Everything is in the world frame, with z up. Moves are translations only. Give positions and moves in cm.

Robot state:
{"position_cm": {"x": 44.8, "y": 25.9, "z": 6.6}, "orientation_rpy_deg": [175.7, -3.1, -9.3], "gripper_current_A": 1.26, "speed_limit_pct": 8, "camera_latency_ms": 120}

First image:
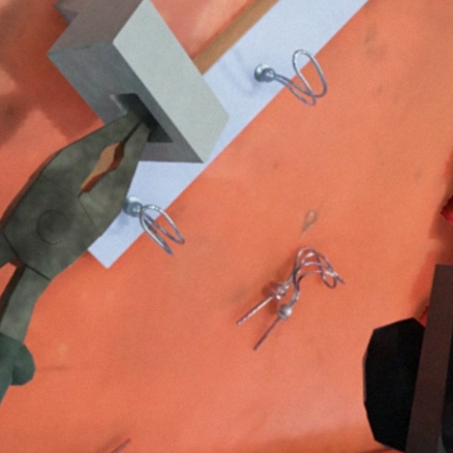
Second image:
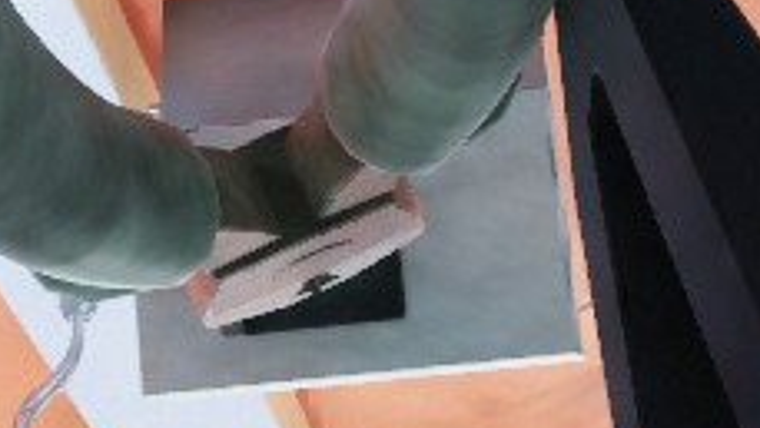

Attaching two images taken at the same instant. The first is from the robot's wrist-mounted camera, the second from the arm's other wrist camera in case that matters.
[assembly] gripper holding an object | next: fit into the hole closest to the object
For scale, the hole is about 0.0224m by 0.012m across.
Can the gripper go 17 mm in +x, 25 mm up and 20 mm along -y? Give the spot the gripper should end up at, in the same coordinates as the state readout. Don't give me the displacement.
{"x": 46.5, "y": 23.9, "z": 9.1}
